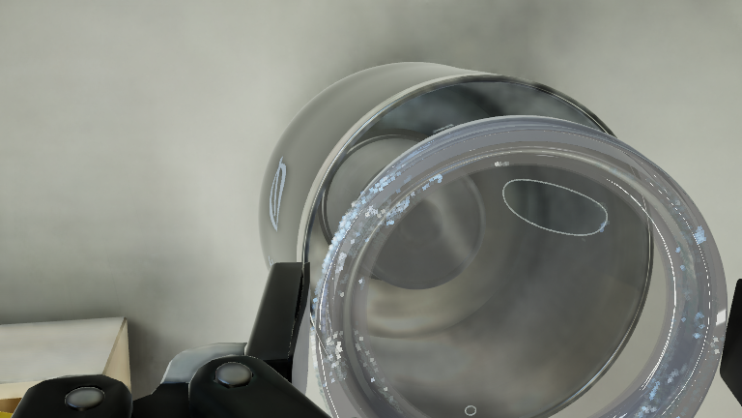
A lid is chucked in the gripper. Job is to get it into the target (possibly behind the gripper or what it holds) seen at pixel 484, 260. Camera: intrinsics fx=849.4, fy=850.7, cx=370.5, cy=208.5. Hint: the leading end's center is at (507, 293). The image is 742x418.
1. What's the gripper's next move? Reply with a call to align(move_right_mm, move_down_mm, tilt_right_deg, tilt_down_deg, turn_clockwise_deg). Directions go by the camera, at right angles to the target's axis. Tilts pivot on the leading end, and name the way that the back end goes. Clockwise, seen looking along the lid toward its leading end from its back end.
align(-1.1, -4.5, 10, -11, 0)
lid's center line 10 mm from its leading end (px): (515, 315)
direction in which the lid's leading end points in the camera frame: [0.00, -0.32, 0.95]
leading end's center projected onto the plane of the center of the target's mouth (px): (488, 281)
